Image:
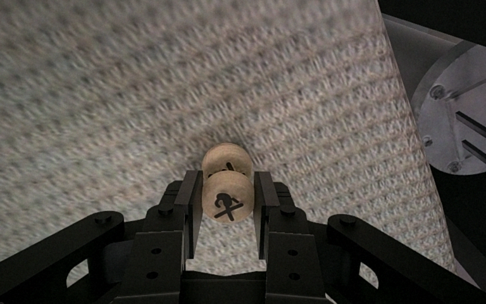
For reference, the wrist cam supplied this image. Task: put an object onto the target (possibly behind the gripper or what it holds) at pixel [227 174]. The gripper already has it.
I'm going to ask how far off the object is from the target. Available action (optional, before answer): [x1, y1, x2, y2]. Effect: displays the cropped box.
[160, 130, 260, 230]
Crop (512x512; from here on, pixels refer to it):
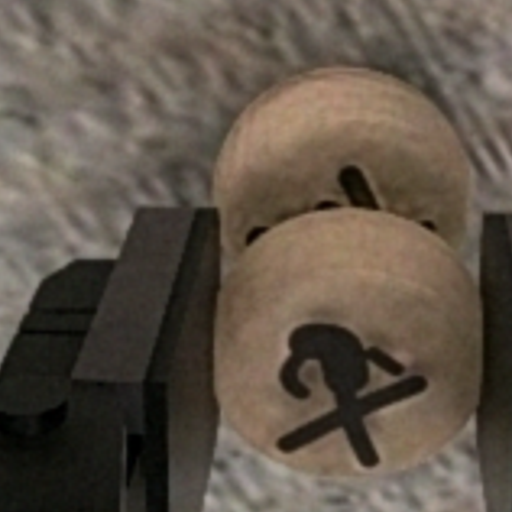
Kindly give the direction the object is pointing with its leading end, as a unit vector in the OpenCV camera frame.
[-0.02, -0.54, 0.84]
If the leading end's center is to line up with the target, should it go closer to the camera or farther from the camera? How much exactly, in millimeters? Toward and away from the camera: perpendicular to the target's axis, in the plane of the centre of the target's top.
closer, 3 mm
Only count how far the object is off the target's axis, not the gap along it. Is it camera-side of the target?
No.
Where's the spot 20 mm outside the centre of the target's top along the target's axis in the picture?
[360, 354]
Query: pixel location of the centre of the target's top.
[345, 226]
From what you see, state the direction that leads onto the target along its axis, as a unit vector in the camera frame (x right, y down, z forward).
[-0.10, -0.49, 0.86]
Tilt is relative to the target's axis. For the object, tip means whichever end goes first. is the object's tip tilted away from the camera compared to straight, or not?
no
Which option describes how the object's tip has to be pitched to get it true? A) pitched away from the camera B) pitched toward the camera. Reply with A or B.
A
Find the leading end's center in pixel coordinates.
[350, 306]
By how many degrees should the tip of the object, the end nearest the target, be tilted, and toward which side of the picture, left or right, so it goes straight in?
5° to the left
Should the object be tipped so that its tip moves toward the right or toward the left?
Its tip should move toward the left.
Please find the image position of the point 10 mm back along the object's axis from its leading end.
[347, 379]
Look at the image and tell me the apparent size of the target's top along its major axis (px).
249 px
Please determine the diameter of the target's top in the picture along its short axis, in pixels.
208 px
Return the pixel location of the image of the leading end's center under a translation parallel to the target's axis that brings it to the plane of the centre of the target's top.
[344, 256]
